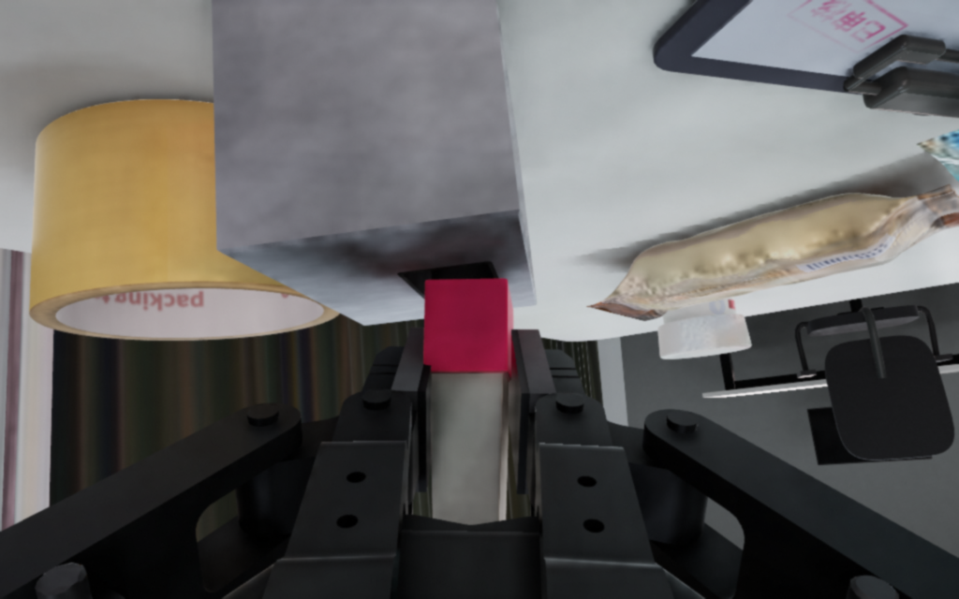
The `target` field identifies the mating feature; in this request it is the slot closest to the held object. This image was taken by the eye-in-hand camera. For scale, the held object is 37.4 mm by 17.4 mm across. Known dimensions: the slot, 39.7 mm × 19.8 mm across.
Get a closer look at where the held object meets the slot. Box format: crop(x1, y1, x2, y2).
crop(260, 199, 660, 599)
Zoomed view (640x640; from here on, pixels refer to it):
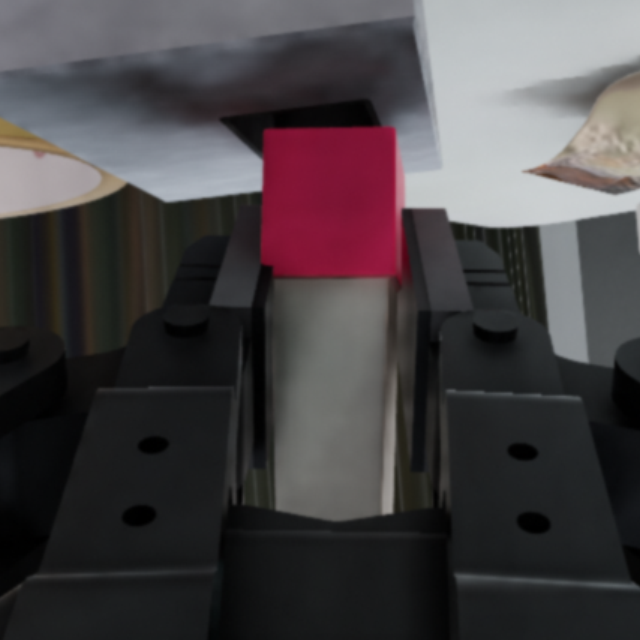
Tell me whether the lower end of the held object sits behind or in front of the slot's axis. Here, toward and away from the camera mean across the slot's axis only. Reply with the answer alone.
In front
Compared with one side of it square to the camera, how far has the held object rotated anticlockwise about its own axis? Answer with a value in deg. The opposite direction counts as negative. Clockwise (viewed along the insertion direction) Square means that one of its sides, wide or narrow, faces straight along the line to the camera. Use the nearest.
5
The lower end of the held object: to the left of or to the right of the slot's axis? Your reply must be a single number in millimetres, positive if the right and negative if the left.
3.7
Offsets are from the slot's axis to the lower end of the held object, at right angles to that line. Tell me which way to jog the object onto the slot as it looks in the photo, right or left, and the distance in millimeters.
Left, 3.7 millimeters
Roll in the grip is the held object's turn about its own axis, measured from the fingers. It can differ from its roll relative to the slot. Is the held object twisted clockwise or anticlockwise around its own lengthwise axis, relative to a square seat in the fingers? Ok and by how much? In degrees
Anticlockwise, 5°
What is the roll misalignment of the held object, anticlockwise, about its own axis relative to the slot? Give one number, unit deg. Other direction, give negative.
-2
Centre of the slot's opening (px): (316, 140)
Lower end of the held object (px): (341, 156)
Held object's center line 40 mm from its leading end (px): (340, 435)
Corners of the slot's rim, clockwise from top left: (227, 120), (364, 102), (388, 156), (279, 169)
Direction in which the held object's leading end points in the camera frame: [0.00, -0.98, 0.20]
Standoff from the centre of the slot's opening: 5.7 mm
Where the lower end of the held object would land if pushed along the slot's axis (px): (338, 118)
